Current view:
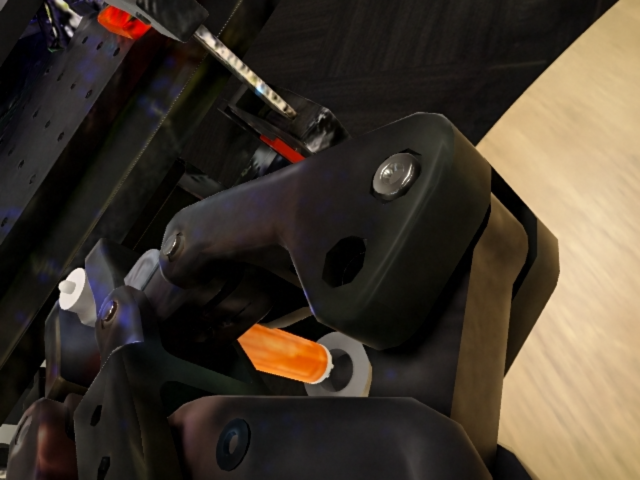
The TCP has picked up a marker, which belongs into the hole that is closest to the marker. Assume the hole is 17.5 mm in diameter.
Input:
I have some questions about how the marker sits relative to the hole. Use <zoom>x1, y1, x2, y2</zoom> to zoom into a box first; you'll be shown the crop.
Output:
<zoom>190, 260, 380, 450</zoom>
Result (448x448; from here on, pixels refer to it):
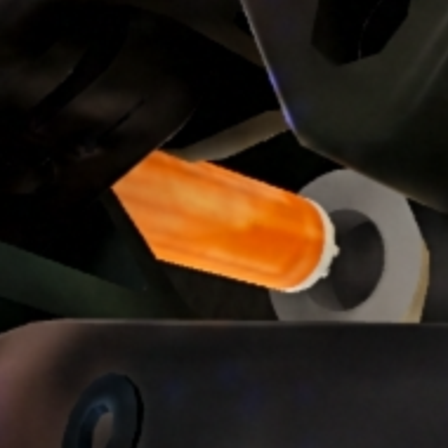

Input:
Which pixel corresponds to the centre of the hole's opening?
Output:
(341, 259)

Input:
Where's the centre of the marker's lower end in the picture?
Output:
(311, 249)

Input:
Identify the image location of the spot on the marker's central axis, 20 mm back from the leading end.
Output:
(241, 227)

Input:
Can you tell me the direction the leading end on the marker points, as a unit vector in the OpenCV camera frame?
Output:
[0.58, 0.37, 0.73]

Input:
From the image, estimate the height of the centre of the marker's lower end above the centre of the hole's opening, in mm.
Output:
1.6

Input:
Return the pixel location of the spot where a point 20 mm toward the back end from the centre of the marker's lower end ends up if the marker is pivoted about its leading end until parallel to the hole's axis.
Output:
(244, 228)

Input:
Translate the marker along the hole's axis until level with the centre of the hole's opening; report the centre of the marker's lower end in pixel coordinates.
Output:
(316, 251)

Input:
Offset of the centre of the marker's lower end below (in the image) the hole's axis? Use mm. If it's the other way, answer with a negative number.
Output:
-0.1

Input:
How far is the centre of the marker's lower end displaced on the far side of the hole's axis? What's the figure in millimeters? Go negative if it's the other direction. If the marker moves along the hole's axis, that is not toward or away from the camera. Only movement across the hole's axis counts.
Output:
5.5

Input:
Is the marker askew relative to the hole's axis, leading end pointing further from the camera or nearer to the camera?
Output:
nearer
